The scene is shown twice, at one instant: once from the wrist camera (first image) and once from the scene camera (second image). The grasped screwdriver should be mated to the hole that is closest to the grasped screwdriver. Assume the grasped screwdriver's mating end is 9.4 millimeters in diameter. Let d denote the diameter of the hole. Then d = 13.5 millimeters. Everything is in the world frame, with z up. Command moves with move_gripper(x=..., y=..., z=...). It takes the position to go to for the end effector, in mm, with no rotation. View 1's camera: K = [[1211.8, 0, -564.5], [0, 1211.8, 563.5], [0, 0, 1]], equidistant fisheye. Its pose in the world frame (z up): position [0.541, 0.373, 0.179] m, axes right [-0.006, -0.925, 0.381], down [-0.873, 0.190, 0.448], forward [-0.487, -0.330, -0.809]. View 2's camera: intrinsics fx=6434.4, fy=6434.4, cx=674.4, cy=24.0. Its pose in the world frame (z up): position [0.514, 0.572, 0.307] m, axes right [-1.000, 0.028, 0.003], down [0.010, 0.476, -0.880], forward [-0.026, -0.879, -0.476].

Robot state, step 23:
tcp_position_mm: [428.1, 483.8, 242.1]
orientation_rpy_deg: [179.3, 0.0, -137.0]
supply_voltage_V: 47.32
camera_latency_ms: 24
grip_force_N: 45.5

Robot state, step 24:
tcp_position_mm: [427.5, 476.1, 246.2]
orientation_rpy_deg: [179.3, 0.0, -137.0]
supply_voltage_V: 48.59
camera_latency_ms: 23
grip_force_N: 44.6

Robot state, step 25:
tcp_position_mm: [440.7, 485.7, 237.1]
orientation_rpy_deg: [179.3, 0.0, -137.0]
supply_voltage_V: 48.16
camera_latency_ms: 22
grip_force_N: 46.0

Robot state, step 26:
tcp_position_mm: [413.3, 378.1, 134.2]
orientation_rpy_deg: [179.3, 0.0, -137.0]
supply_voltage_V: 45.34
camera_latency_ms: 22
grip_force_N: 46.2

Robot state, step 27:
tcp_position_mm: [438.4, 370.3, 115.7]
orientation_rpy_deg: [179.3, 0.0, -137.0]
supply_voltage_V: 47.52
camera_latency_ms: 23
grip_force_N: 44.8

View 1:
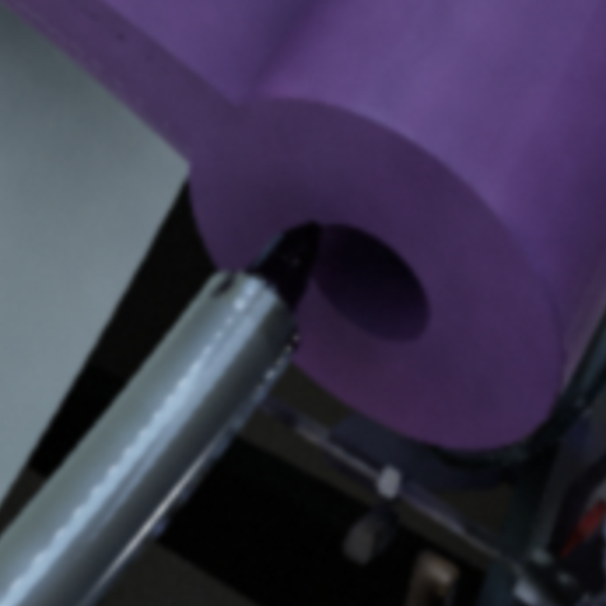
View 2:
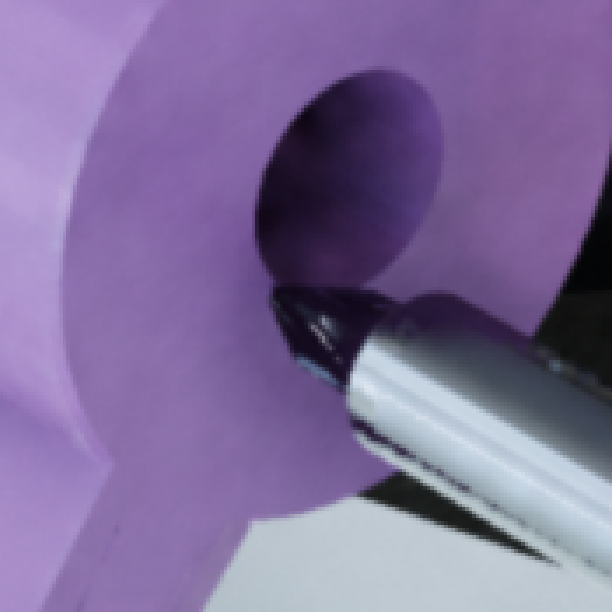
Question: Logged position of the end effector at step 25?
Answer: [440.7, 485.7, 237.1]

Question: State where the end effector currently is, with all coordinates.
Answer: [438.4, 370.3, 115.7]
